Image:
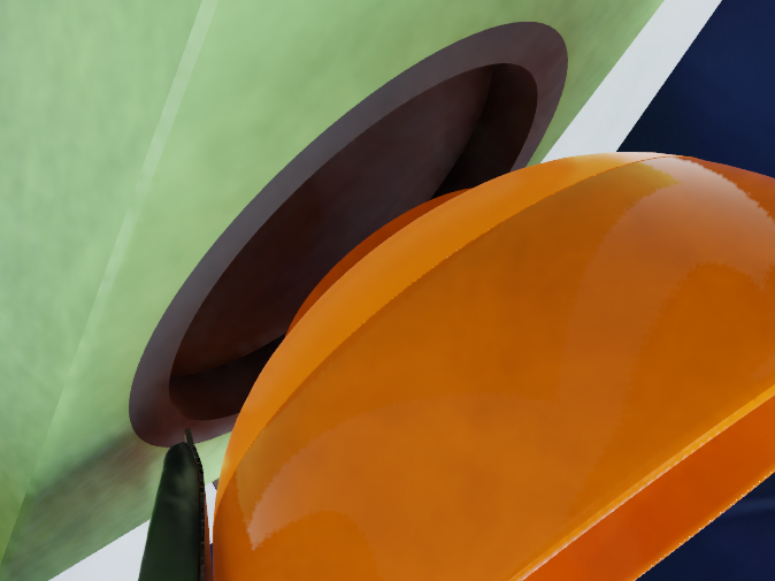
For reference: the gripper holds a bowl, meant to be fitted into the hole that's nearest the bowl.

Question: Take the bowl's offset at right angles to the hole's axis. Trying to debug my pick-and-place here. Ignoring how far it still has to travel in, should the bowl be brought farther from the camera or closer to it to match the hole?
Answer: Closer
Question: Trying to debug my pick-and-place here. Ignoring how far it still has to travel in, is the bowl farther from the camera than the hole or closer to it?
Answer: Farther
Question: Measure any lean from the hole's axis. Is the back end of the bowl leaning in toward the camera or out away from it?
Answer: toward
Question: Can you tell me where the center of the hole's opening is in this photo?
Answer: (365, 259)
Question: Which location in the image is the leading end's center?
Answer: (408, 301)
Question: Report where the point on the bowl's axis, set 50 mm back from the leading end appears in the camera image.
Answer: (599, 540)
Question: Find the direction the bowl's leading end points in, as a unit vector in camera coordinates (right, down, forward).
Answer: [-0.52, -0.70, 0.49]
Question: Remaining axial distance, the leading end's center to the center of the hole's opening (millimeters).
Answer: 9.8 mm
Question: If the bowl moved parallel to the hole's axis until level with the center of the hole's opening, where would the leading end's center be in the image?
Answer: (371, 263)
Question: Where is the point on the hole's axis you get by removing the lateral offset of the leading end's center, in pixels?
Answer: (402, 299)
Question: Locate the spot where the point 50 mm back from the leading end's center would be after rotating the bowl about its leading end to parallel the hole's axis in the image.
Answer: (620, 522)
